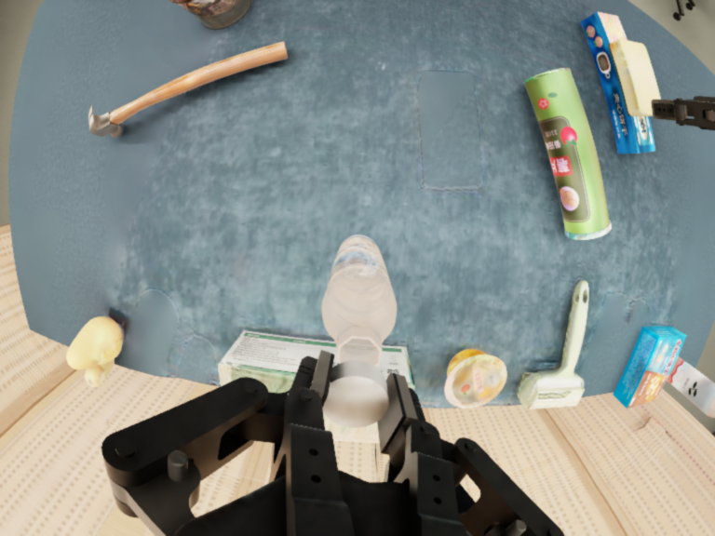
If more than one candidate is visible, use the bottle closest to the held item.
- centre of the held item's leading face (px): (355, 386)
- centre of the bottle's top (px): (359, 355)
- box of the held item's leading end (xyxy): [323, 360, 386, 410]
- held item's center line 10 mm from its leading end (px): (354, 399)
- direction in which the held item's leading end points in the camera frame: [0.01, -0.24, 0.97]
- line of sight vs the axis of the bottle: 32°
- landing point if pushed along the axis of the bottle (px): (355, 363)
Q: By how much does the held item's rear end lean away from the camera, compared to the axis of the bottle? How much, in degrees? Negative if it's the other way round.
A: -2
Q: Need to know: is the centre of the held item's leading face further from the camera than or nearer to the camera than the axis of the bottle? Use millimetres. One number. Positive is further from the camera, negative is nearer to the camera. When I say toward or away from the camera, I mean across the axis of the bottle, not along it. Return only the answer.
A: 5
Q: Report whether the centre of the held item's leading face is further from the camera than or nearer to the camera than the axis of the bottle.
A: further
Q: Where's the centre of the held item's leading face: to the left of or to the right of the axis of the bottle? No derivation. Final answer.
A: left
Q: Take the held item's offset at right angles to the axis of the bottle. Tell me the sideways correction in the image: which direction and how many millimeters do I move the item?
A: Right, 2 mm
